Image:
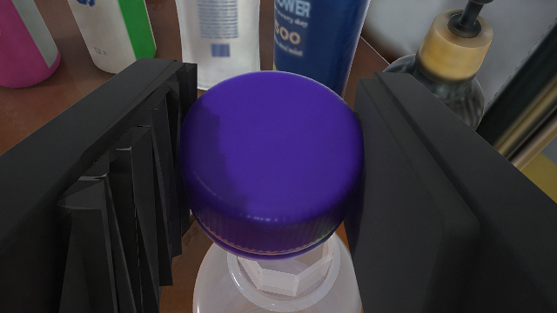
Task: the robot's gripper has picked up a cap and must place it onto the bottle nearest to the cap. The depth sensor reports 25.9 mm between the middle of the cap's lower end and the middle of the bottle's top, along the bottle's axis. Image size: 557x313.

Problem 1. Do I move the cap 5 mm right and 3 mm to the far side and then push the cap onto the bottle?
Yes. It's already straight, so go ahead.

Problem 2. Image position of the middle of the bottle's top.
(286, 230)

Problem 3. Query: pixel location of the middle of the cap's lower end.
(269, 186)

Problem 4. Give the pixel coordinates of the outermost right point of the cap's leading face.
(348, 194)

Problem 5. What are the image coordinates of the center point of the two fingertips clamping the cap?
(271, 141)

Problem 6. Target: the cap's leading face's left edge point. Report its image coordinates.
(190, 178)

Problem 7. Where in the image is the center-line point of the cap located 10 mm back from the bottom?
(271, 157)

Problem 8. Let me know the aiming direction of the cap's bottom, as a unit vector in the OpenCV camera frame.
[-0.06, 0.55, 0.83]

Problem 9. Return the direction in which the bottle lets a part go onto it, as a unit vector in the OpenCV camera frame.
[-0.04, 0.55, 0.83]

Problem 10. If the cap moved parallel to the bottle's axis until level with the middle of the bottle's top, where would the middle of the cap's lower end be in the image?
(266, 240)

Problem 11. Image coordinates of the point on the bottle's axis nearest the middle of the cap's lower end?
(294, 175)
